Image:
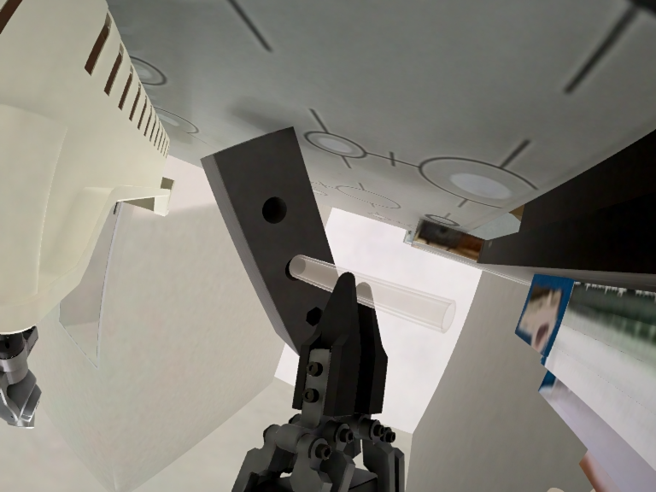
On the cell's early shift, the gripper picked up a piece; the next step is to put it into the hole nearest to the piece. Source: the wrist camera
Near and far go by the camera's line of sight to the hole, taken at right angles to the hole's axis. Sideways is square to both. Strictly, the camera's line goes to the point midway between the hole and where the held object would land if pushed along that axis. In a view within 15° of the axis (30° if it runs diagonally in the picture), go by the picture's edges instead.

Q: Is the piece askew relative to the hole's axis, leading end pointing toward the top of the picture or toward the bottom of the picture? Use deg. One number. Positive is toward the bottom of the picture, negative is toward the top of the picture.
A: 6
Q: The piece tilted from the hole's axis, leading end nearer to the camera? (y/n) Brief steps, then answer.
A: Leading end at [298, 266]
50 mm back along its center line: [369, 290]
If it were straight, that would be at [357, 298]
The difference has a component of 7.2 px further from the camera
At about 1.56 px/mm, that's 7.2 / 1.56 = 4.6 mm
Its rear end leans asin(4.6 / 50) = 5° that way, so its leading end points nearer to the camera
Final answer: Yes
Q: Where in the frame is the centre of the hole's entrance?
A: [296, 269]
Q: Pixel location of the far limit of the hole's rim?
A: [305, 274]
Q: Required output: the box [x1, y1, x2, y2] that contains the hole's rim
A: [285, 257, 306, 280]
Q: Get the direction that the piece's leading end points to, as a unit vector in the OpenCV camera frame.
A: [-0.68, -0.16, 0.72]
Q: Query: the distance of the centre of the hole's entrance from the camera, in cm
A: 16.3 cm
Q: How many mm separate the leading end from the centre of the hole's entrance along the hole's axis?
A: 2.0 mm
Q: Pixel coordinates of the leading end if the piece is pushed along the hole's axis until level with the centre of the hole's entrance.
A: [296, 265]
